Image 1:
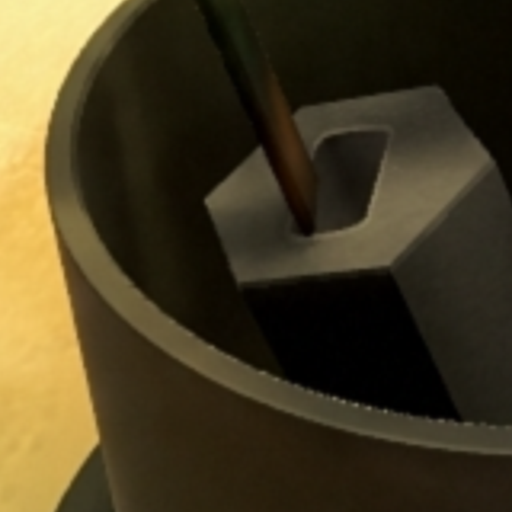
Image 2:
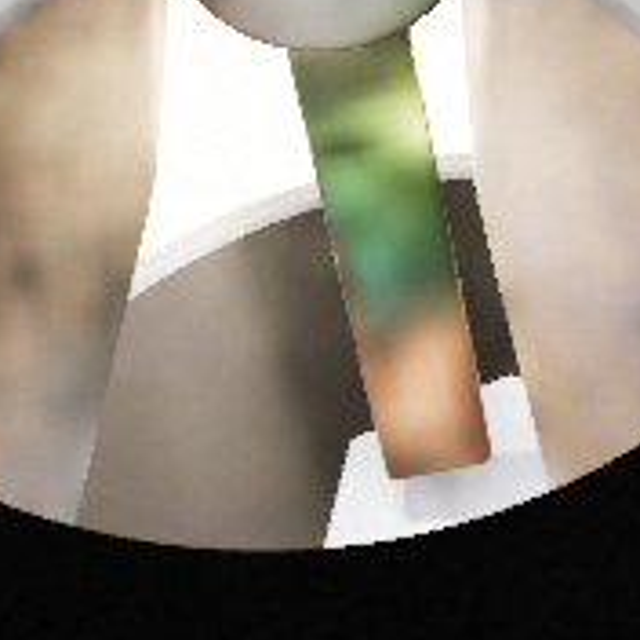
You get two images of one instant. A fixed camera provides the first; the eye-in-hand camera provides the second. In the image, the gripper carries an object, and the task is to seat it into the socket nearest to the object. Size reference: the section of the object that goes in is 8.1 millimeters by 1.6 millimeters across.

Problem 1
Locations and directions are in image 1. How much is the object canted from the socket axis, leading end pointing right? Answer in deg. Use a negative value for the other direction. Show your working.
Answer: Leading end at (312, 209)
20 mm back along its center line: (233, 27)
If it were straight, that would be at (222, 28)
The difference has a component of 11.1 px right
At about 12.43 px/mm, that's 11.1 / 12.43 = 0.9 mm
Its back end leans asin(0.9 / 20) = 3° that way, so its leading end points left
Final answer: -3
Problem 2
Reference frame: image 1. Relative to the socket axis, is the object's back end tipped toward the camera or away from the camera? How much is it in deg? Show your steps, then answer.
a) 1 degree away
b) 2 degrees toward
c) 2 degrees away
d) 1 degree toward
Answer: Leading end at (312, 209)
20 mm back along its center line: (233, 27)
If it were straight, that would be at (222, 28)
The difference has a component of 3.7 px toward the camera
At about 5.88 px/mm, that's 3.7 / 5.88 = 0.6 mm
Its back end leans asin(0.6 / 20) = 2° that way, so its leading end points away from the camera
Final answer: b
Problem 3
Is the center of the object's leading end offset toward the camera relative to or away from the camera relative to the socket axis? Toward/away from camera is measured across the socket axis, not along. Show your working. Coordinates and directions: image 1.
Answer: Image 1: leading end at (312, 209), socket at (340, 180)
Image 2: leading end at (441, 470), socket at (495, 484)
Let g be the gap along the axis, d the offset away from image 1's camera, and s the offset to the right in image 1
s ≈ -3.4 mm
In image 1 it looks -1.3 mm out along the axis: 0.82 g + 0.58 d + 0.01 s = -1.3
In image 2 it looks -3.8 mm across the axis (right is positive): 0.95 d + 0.3 s = -3.8
Solving: g = 0.5 mm, d = -2.9 mm
Final answer: Toward
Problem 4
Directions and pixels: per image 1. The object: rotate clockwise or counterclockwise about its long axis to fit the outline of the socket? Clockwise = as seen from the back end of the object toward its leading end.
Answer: Clockwise
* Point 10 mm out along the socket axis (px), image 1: (299, 93)
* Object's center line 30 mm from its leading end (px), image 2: (364, 126)
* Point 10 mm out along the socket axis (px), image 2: (474, 373)
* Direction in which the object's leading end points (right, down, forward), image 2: [0.13, 0.86, 0.49]
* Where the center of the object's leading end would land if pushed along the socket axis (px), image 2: (442, 475)
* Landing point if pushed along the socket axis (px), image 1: (314, 213)
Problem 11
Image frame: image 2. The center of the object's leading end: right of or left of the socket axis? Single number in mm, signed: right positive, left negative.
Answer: -3.7
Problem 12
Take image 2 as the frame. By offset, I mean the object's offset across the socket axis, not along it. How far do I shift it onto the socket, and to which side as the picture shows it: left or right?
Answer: 3.7 mm to the right
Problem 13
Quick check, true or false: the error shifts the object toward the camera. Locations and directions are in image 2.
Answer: False
